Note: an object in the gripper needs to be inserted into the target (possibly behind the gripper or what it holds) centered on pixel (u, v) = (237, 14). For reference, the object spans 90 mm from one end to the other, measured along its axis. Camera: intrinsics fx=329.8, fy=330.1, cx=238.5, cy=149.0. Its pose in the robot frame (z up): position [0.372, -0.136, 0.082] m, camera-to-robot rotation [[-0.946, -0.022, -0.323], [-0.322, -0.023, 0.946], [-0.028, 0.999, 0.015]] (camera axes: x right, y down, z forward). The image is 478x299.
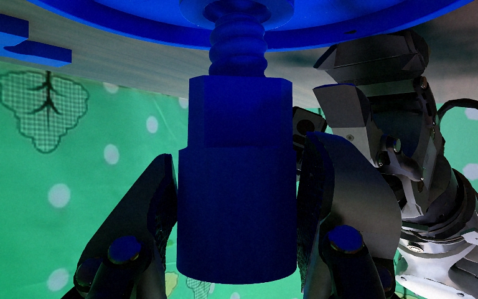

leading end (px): [238, 22]
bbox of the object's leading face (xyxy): [214, 11, 261, 32]
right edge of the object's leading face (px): [261, 22]
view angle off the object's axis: 65 degrees
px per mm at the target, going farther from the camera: 1.0
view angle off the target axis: 69 degrees
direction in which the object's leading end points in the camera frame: [0.01, -1.00, 0.07]
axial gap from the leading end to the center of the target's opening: 3.2 mm
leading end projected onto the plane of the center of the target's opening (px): [238, 14]
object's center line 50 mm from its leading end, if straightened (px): [234, 153]
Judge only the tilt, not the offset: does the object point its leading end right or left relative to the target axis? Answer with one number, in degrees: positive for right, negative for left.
-1
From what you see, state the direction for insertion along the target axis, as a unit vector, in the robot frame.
[0.00, 0.00, -1.00]
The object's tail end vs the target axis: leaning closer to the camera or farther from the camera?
closer
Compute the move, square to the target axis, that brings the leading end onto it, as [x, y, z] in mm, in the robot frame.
[0.2, 0.6, 0.0]
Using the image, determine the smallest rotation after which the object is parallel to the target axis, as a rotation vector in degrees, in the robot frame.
[-5, 0, 0]
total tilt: 5 degrees
